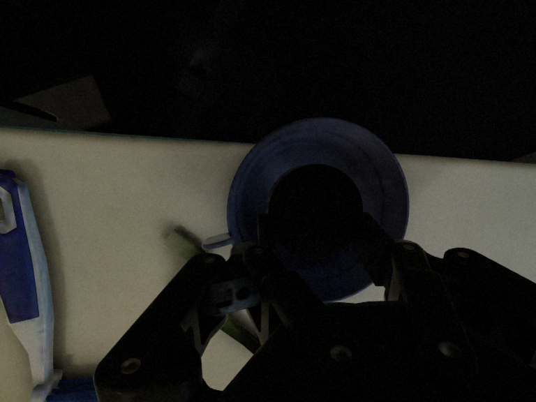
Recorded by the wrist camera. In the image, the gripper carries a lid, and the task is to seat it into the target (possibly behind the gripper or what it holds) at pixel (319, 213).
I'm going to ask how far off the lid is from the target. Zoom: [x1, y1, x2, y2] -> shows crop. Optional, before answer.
[110, 40, 440, 370]
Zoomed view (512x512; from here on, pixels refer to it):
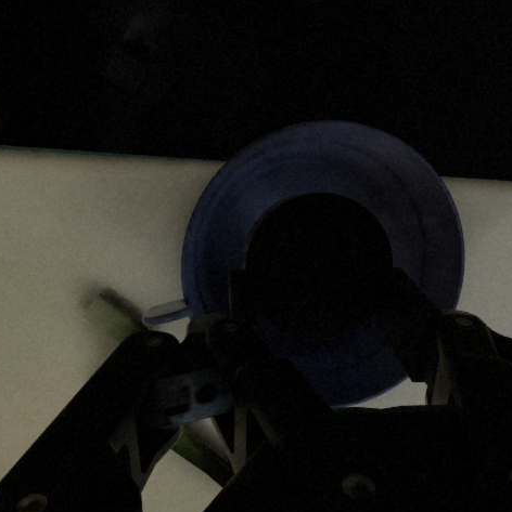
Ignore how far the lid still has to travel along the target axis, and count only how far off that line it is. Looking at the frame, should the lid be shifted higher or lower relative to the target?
Lower
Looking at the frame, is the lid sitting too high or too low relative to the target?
Too high
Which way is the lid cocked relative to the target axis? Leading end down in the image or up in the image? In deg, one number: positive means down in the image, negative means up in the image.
-1
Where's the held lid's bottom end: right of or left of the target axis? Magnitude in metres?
left, 0.0064 m
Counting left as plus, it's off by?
6.4 mm
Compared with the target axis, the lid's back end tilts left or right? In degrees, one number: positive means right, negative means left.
1
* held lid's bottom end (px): (311, 261)
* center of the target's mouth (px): (325, 269)
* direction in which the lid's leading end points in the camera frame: [-0.07, -0.12, 0.99]
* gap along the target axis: 0.0043 m
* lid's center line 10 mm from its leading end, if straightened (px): (316, 265)
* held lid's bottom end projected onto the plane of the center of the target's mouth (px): (308, 259)
